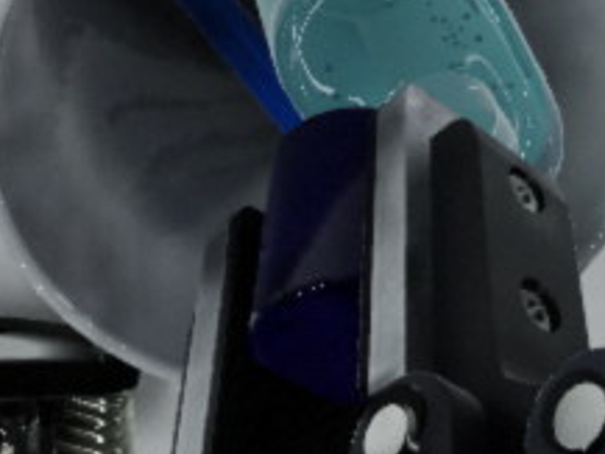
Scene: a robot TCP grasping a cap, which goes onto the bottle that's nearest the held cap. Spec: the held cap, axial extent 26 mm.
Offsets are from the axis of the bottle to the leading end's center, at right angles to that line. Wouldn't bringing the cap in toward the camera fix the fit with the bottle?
No
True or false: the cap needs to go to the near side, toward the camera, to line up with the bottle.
False
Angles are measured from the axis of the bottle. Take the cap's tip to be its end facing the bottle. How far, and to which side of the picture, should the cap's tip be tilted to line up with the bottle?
16° to the left
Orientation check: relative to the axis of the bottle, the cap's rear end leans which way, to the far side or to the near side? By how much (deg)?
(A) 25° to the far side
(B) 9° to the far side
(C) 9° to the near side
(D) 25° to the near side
B
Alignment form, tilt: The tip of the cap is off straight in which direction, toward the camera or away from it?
The tip is off straight by 9° toward the camera.
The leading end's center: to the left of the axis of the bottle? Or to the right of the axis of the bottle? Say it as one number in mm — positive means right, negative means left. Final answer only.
-11.3
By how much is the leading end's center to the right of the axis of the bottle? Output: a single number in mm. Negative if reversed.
-11.3
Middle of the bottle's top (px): (439, 125)
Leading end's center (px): (363, 172)
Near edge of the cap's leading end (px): (328, 108)
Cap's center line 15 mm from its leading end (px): (359, 267)
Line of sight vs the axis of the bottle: 33°
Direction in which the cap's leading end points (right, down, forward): [0.00, -0.75, 0.67]
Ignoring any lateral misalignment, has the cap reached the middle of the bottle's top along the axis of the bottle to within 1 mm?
No
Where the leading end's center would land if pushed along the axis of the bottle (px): (349, 134)
